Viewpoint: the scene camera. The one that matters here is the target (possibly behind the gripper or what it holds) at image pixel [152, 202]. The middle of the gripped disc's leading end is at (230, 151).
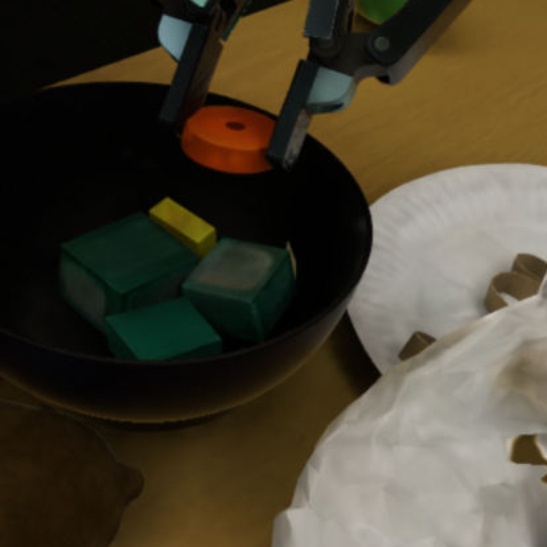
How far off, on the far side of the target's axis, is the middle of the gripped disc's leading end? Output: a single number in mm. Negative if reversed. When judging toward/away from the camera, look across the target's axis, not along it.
-3.9
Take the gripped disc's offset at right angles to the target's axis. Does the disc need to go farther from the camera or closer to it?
Farther from the camera, by 3.9 mm.
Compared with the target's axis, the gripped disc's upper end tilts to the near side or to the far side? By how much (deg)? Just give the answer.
far side, 10 degrees
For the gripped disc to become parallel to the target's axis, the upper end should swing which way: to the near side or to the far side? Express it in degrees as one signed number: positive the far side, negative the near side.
-10
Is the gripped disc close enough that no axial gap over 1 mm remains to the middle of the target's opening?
no
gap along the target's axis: 30.9 mm
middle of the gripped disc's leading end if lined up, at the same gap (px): (158, 135)
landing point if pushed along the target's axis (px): (221, 217)
